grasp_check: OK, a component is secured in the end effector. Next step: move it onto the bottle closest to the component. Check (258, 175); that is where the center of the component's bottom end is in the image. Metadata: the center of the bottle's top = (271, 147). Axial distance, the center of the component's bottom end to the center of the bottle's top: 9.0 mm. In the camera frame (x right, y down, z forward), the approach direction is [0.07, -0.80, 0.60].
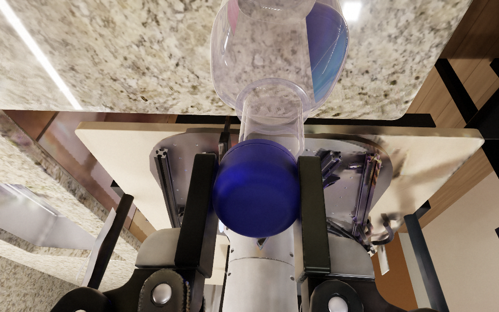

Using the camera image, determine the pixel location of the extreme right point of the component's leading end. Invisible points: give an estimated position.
(299, 177)
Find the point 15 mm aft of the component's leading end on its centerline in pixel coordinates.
(256, 198)
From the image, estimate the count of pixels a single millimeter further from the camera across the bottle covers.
1.6
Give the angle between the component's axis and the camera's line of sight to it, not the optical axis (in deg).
32°
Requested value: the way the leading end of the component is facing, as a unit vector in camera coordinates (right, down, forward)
[0.08, -0.46, 0.88]
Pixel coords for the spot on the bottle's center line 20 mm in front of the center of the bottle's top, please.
(269, 193)
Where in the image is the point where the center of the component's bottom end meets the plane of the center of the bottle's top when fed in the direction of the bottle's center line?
(260, 156)
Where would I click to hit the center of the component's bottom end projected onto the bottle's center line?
(270, 166)
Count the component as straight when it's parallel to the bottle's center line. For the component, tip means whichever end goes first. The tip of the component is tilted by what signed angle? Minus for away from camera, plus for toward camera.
-26°
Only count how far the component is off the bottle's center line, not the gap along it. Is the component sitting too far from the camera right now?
Yes
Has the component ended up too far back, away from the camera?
Yes
